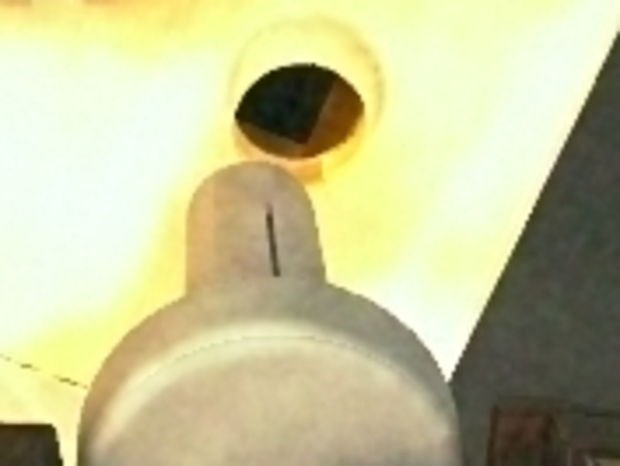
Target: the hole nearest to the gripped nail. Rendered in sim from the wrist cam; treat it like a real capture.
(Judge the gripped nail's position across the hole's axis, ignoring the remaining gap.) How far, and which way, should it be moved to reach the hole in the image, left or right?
6.6 mm right
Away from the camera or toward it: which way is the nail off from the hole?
away
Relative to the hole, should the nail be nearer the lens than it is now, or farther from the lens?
Nearer
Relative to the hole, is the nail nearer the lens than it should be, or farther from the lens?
Farther
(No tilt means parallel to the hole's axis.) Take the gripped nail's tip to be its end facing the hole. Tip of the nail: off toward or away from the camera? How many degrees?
Toward, 5°
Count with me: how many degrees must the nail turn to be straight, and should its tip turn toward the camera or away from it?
5 degrees, away from the camera.
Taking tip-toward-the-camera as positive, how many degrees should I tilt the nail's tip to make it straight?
-5 degrees
